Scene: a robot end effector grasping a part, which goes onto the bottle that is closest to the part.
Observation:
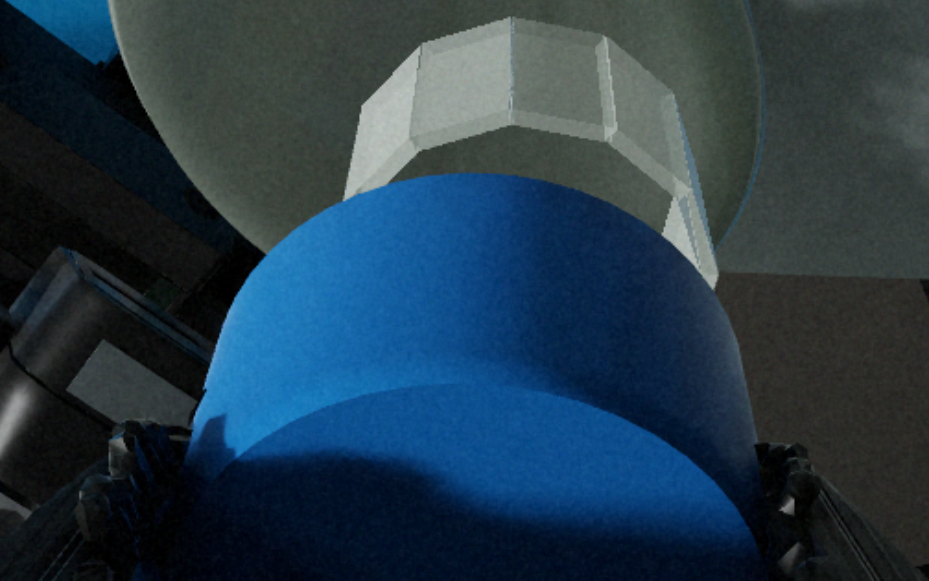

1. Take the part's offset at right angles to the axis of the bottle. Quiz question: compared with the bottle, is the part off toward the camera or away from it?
Toward it

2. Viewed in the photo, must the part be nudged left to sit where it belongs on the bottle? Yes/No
No
